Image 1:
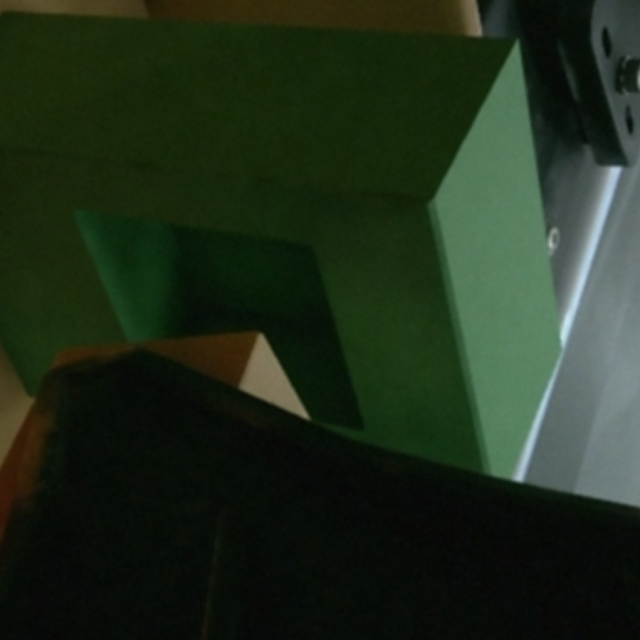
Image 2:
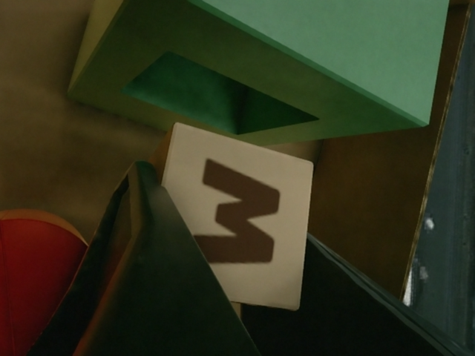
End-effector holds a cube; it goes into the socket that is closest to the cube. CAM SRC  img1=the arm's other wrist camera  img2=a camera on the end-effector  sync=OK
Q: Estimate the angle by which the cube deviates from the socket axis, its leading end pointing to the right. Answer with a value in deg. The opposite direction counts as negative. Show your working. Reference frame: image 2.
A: Leading end at (222,161)
20 mm back along its center line: (207,247)
If it were straight, that would be at (202,246)
The difference has a component of 4.8 px to the right
At about 4.55 px/mm, that's 4.8 / 4.55 = 1.1 mm
Its tail end leans asin(1.1 / 20) = 3° that way, so its leading end points to the left
Final answer: -3
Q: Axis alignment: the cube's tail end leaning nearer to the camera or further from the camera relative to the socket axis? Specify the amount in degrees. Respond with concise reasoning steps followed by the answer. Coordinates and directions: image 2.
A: If it were straight, the cube would be seen about 81° from end-on
It's seen about 72° from end-on
Its tail end leans 81 - 72 = 9° nearer to the camera, so its leading end points further from the camera
Final answer: 9 deg nearer
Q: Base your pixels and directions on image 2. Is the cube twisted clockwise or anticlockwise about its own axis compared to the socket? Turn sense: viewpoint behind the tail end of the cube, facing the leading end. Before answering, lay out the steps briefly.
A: Across its leading end, its midline runs from (158,143) to (279,176)
Matched to the socket, that would run from (161,140) to (273,178)
So it's rolled about 10° anticlockwise
Final answer: anticlockwise
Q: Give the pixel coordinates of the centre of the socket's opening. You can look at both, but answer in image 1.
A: (219,321)
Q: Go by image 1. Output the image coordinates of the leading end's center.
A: (204,416)
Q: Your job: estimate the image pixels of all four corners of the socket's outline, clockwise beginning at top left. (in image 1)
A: (71,209), (312,244), (366,432), (145,383)
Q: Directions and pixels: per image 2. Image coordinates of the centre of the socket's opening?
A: (212,104)
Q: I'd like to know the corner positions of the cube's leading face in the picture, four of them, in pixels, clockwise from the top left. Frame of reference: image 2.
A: (174,119), (315,161), (253,187), (146,160)
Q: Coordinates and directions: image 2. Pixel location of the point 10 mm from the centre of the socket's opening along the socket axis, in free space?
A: (202,145)
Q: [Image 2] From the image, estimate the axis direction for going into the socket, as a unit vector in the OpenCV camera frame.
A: [0.22, -0.97, 0.12]
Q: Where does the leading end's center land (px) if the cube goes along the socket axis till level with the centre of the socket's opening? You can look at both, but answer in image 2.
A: (234,109)
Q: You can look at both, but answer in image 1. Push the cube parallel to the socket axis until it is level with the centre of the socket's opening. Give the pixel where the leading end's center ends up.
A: (244,348)
